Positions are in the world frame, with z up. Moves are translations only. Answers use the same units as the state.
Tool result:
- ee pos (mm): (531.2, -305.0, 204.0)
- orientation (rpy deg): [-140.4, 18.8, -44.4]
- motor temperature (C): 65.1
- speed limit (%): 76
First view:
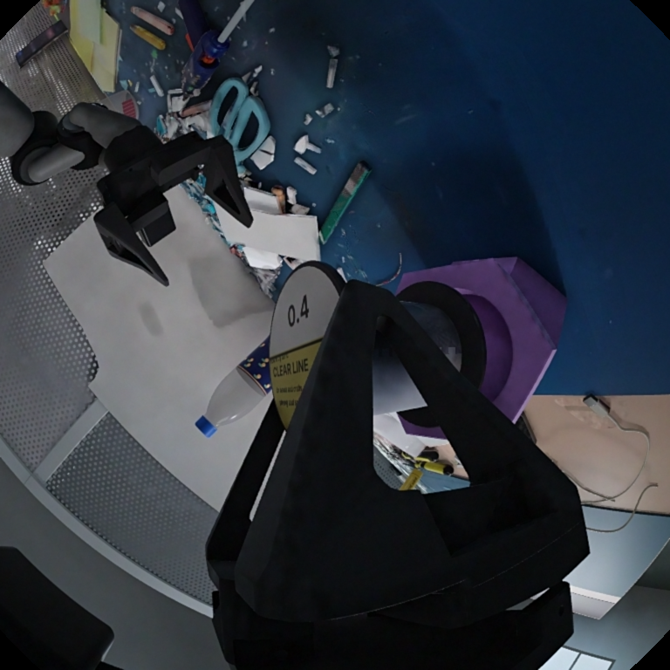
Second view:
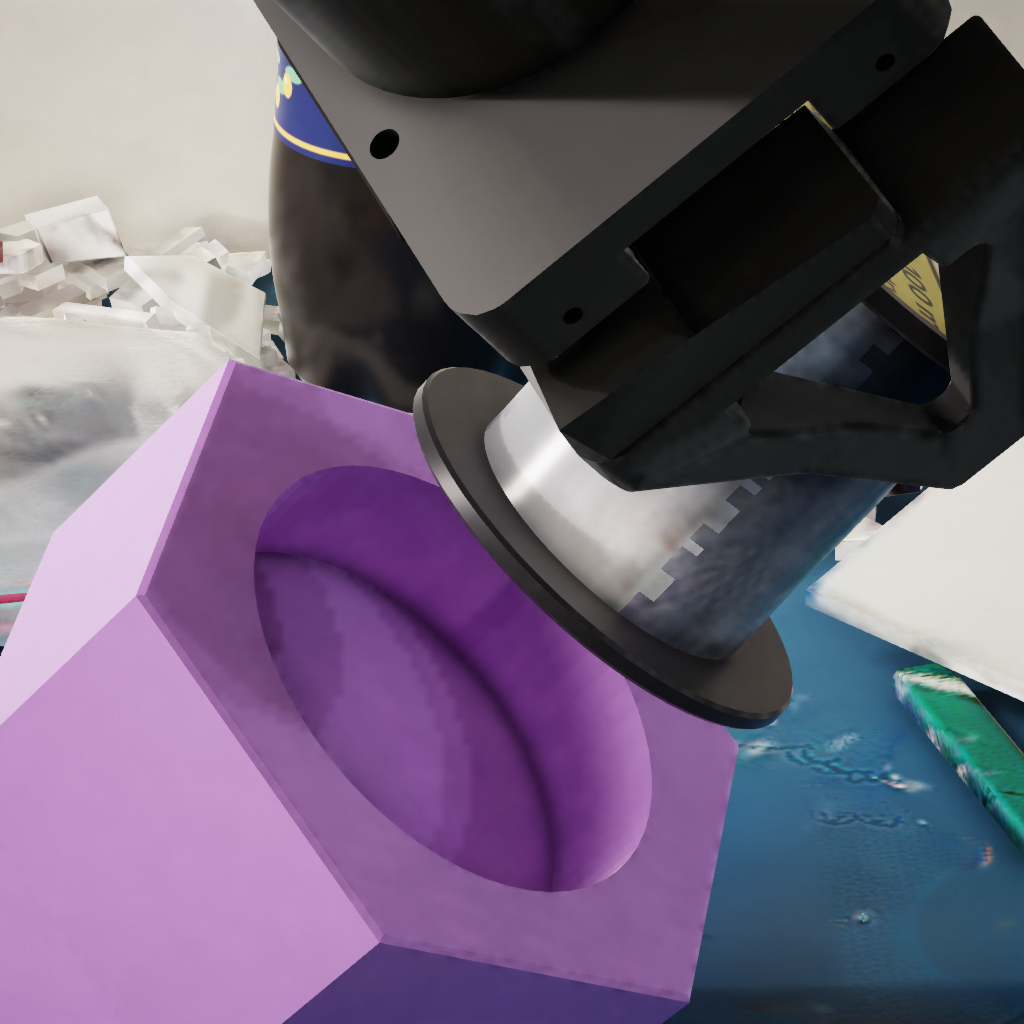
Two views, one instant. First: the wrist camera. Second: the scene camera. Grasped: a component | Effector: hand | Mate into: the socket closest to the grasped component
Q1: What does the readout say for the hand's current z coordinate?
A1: 204.0

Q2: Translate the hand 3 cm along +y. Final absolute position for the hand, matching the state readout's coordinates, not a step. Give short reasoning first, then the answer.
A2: Now at (531.2, -305.0, 204.0)
Move by (0.0, 30.0, 0.0)
x: 531.2 + 0.0 = 531.2
y: -305.0 + 30.0 = -275.0
z: 204.0 + 0.0 = 204.0
=> (531.2, -275.0, 204.0)
